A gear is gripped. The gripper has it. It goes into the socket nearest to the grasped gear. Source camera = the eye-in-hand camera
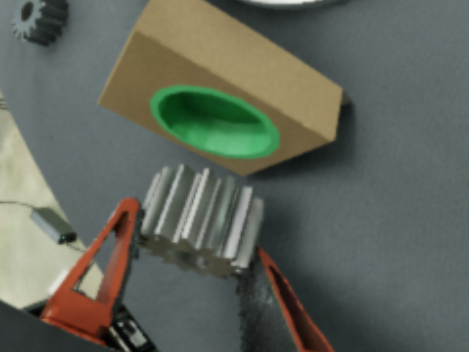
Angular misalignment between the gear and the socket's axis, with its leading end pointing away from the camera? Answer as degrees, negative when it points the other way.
8

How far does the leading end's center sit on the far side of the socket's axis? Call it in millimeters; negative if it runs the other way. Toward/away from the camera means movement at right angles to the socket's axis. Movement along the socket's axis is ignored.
9

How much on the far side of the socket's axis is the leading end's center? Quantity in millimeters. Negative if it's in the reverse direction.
9

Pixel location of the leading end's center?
(209, 195)

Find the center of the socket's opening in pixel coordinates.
(213, 126)

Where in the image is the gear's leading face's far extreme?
(202, 215)

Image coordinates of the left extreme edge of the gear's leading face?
(155, 177)

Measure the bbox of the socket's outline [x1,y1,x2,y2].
[158, 91, 270, 155]

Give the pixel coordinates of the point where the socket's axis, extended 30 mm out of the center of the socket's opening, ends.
(187, 201)

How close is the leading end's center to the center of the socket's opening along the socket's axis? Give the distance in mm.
23 mm

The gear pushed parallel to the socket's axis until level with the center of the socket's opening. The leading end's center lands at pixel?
(227, 141)
